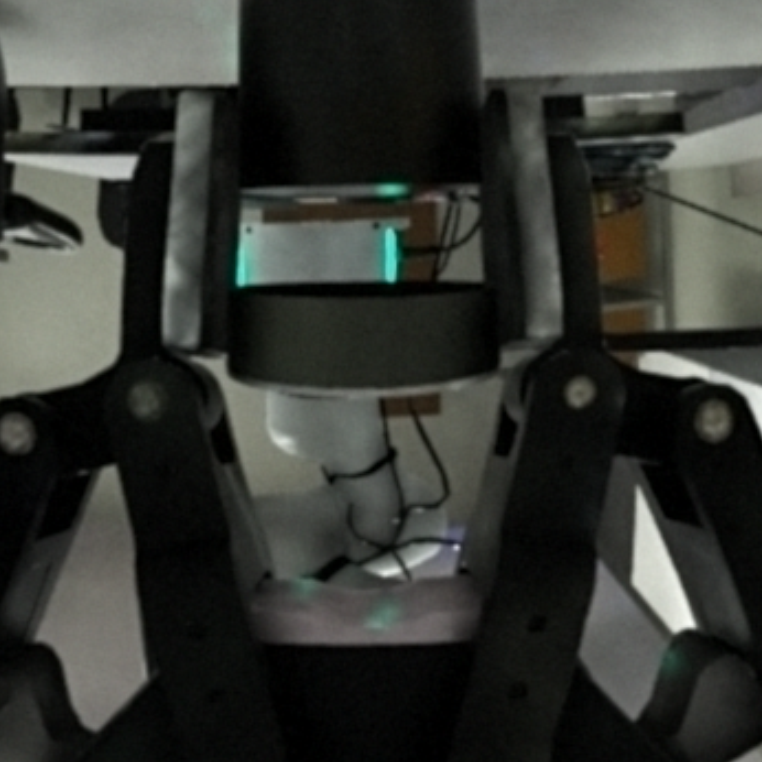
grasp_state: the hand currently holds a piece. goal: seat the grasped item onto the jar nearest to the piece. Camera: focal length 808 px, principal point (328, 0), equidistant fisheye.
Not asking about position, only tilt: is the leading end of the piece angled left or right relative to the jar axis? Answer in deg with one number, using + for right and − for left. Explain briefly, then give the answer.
Leading end at (362, 287)
10 mm back along its center line: (363, 353)
If it were straight, that would be at (363, 353)
The difference has a component of 0.7 px left
At about 6.79 px/mm, that's 0.7 / 6.79 = 0.1 mm
Its rear end leans asin(0.1 / 10) = 1° that way, so its leading end points right
Answer: 1
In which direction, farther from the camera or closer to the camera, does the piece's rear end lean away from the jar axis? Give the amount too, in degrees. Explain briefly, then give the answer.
Leading end at (362, 287)
10 mm back along its center line: (363, 353)
If it were straight, that would be at (363, 353)
The difference has a component of 0.2 px closer to the camera
At about 1.07 px/mm, that's 0.2 / 1.07 = 0.2 mm
Its rear end leans asin(0.2 / 10) = 1° that way, so its leading end points farther from the camera
Answer: 1° closer
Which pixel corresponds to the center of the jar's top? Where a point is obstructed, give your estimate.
(363, 191)
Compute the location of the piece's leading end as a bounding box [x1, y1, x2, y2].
[225, 280, 499, 297]
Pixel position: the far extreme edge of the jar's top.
(363, 195)
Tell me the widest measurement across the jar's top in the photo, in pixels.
252
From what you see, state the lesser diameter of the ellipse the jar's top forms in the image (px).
10
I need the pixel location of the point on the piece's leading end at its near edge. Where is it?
(362, 297)
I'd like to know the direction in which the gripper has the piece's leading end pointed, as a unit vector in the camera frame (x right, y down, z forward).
[-0.01, -0.96, 0.29]
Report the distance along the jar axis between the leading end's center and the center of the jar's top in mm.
14.8 mm
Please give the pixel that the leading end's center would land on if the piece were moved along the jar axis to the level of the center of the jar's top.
(360, 189)
